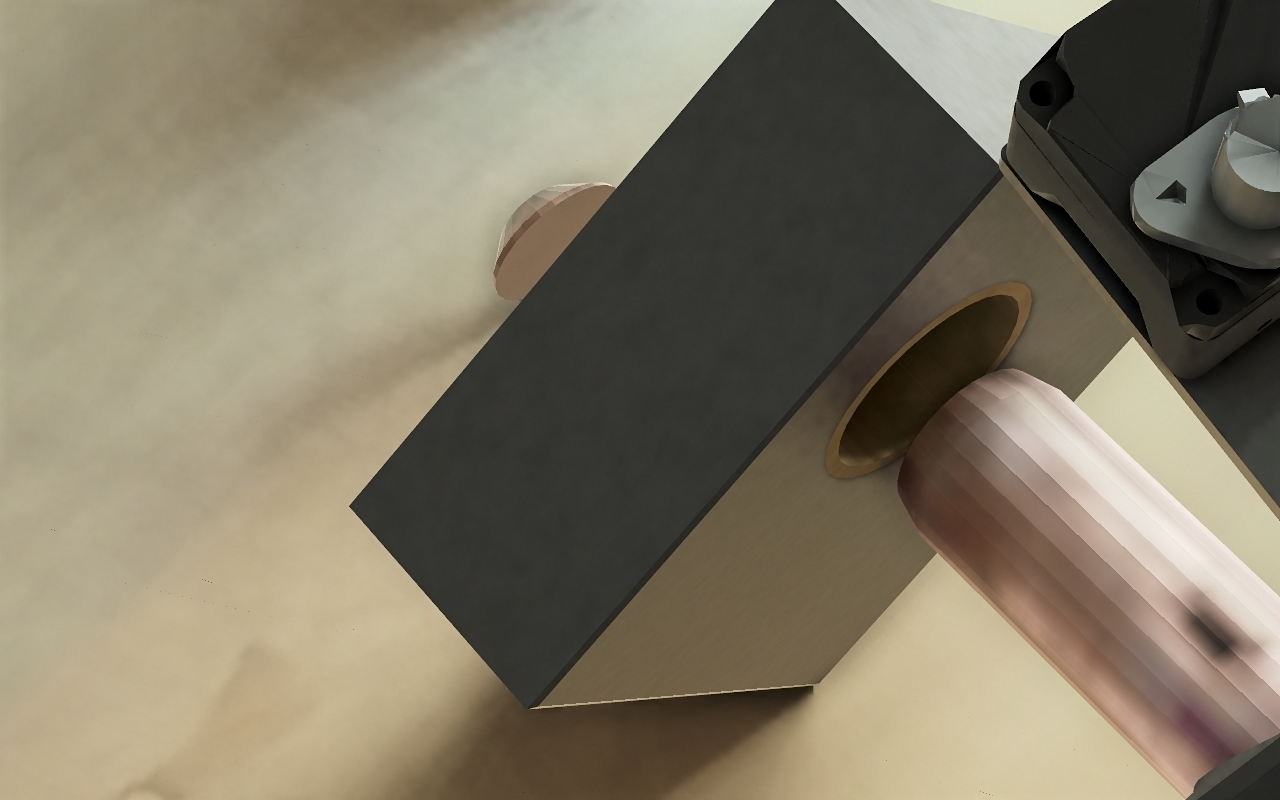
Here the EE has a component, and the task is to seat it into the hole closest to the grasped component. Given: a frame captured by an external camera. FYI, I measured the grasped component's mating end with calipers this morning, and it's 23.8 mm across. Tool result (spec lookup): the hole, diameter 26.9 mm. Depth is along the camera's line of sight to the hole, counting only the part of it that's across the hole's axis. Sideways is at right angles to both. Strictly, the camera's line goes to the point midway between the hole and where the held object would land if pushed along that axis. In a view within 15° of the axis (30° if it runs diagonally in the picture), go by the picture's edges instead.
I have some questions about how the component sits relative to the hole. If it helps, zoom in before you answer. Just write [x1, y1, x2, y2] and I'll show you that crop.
[600, 120, 1280, 800]
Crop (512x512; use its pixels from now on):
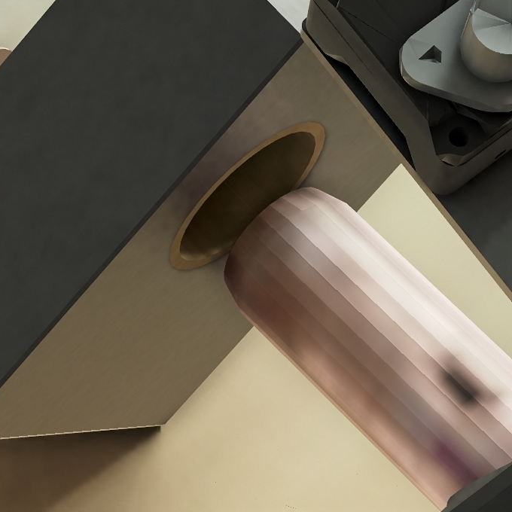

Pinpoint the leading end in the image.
(273, 239)

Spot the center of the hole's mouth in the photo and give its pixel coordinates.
(247, 196)

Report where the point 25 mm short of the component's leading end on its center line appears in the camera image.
(382, 342)

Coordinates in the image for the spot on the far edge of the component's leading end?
(294, 260)

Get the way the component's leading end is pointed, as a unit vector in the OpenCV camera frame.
[-0.62, -0.62, 0.49]

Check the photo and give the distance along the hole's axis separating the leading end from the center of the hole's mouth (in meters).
0.0017

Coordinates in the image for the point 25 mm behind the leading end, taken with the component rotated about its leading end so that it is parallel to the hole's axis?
(383, 353)

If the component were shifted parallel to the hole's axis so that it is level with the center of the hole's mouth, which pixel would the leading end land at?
(266, 231)

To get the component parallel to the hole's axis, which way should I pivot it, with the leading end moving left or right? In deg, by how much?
2.6 deg right

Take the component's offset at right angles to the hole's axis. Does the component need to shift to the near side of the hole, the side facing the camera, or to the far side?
near

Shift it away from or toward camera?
Toward

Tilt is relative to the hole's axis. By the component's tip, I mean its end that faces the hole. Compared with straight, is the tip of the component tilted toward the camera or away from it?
The tip is tilted 8.8° away from the camera.
